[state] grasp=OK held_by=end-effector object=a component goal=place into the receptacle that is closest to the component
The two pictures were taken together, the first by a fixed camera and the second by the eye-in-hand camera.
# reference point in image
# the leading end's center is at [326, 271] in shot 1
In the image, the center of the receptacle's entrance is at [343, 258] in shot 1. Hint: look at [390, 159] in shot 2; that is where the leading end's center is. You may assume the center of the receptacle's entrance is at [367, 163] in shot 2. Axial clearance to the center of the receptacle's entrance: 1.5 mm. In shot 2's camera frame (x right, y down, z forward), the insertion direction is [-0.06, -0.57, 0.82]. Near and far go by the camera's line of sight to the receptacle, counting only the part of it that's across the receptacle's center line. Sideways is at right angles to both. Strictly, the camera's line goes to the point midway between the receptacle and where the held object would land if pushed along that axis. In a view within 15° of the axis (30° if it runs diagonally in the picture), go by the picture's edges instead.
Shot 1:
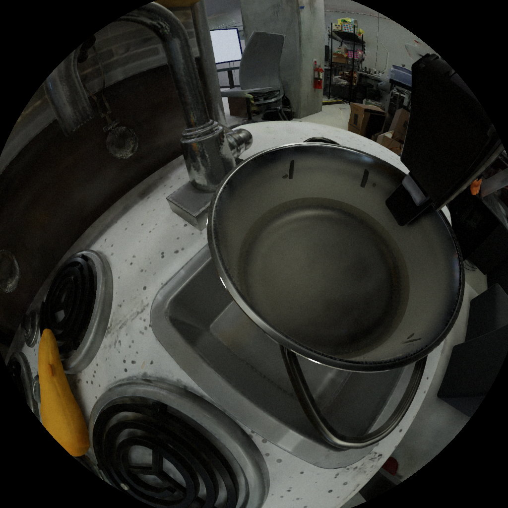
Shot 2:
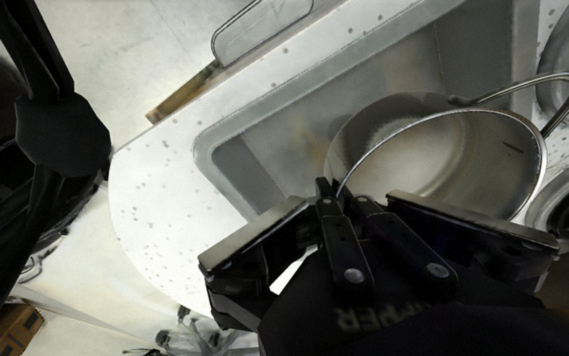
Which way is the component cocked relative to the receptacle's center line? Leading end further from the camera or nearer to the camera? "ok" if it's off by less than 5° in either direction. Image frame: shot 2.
ok
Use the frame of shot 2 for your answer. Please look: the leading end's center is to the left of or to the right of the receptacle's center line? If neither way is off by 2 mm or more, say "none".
right
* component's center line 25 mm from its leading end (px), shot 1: [337, 251]
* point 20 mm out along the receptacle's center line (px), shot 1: [352, 242]
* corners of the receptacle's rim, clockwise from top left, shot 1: [159, 310], [316, 162], [433, 223], [347, 455]
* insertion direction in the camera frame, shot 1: [0.08, 0.55, 0.83]
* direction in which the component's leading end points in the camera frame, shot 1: [0.07, 0.54, 0.84]
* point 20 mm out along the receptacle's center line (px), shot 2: [376, 176]
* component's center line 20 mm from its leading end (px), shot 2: [401, 172]
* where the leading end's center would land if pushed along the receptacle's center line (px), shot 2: [389, 158]
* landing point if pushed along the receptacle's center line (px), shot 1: [326, 272]
